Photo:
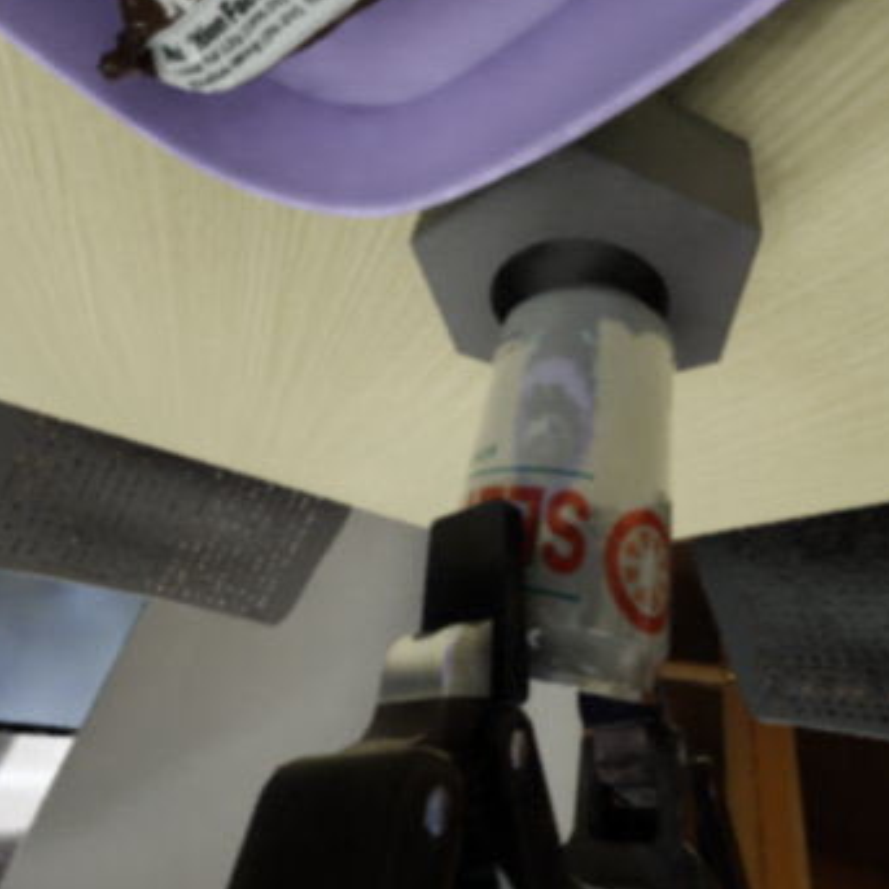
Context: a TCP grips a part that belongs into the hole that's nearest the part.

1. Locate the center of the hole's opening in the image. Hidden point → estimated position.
(576, 308)
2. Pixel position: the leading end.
(587, 329)
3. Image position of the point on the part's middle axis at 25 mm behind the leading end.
(579, 391)
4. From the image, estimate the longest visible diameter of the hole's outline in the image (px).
179
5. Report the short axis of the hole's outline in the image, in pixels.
120
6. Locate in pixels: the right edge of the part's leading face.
(658, 337)
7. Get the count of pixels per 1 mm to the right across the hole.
3.0
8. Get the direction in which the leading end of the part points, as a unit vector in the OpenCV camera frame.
[0.18, -0.86, 0.48]
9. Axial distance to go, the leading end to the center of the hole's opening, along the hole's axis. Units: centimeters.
0.21 cm
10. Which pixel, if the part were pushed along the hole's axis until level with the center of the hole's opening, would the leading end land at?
(588, 324)
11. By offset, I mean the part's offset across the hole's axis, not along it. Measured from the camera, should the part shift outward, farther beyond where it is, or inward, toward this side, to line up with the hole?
Inward
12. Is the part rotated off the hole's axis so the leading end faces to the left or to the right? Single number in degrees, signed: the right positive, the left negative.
1
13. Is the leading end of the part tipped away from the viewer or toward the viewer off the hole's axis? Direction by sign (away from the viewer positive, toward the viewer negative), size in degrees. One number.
-1
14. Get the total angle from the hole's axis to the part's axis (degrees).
2
